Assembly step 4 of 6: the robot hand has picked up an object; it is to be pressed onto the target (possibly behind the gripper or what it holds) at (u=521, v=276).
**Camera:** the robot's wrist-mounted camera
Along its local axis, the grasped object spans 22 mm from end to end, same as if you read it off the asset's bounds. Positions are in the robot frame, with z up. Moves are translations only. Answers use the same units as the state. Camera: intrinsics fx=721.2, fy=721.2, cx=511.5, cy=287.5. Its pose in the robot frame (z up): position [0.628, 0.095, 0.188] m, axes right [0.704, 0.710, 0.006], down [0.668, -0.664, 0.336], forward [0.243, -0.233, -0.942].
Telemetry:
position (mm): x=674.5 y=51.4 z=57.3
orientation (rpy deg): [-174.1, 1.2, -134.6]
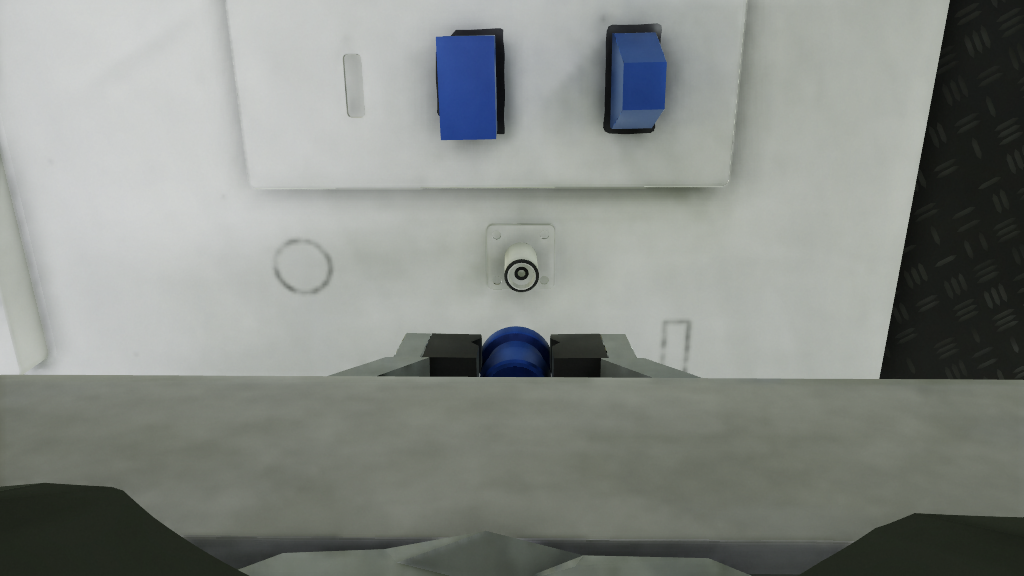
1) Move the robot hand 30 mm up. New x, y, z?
x=674.5 y=51.4 z=87.3
